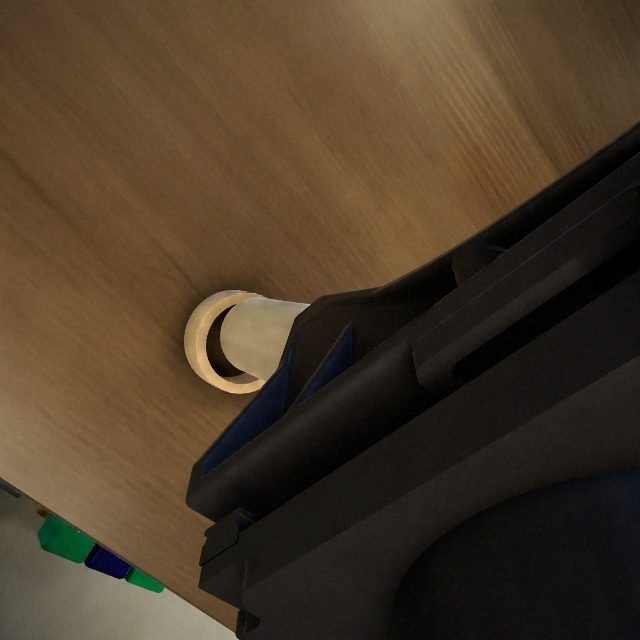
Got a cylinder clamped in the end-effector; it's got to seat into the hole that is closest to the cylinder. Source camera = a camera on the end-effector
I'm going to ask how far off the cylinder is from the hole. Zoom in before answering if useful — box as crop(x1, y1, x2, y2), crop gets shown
crop(160, 240, 370, 450)
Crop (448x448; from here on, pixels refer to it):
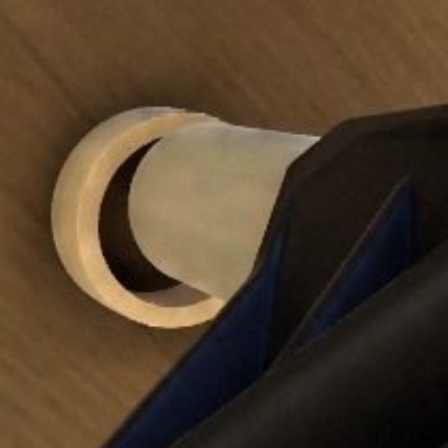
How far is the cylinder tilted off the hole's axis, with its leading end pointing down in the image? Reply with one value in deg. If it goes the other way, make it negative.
0
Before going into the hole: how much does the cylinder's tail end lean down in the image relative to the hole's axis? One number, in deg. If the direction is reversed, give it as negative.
0
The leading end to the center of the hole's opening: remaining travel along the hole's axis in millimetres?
6.6 mm
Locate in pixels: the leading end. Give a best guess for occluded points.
(204, 203)
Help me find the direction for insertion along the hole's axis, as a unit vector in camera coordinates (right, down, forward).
[-0.51, -0.12, 0.85]
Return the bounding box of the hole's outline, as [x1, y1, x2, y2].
[98, 134, 261, 306]
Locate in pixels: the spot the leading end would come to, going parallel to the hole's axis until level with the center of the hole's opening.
(189, 198)
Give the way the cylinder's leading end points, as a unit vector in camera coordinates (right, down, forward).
[-0.44, -0.09, 0.89]
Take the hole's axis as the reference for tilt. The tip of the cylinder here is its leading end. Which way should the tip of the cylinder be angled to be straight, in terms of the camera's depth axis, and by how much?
Toward the camera, 5°
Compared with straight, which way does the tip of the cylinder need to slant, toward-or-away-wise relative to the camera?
Toward the camera
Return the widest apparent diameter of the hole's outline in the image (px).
175 px
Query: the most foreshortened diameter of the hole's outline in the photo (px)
158 px
